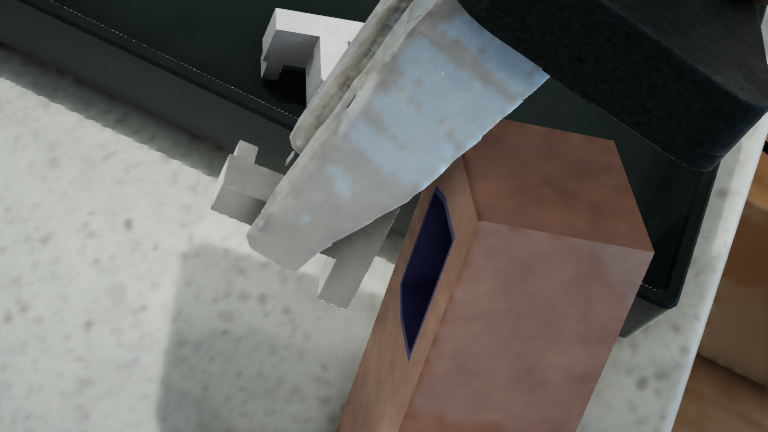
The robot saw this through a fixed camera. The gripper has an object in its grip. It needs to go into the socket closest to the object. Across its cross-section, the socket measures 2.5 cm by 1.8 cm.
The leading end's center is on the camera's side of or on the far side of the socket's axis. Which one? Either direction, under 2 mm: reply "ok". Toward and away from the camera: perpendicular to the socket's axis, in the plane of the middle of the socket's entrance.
Far side
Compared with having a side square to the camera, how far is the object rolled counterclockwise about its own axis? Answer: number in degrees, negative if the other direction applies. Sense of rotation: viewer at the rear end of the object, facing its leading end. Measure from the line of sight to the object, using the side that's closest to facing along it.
-30
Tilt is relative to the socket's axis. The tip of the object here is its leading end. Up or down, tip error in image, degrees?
Down 12°
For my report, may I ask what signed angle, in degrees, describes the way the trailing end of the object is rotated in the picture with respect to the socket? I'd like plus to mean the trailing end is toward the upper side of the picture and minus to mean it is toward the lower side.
+12°
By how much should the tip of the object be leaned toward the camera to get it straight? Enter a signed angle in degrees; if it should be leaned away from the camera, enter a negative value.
-5°
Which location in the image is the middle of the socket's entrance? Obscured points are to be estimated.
(424, 267)
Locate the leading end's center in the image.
(376, 235)
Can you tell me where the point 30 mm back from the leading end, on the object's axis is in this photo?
(222, 172)
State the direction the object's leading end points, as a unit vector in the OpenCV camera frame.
[0.91, 0.37, 0.16]
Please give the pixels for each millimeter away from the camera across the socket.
1.5
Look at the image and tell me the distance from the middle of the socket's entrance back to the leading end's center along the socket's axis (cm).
0.71 cm
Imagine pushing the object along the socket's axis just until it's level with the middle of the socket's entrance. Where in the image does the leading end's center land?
(414, 241)
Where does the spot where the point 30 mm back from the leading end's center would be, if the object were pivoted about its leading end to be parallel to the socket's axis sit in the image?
(214, 206)
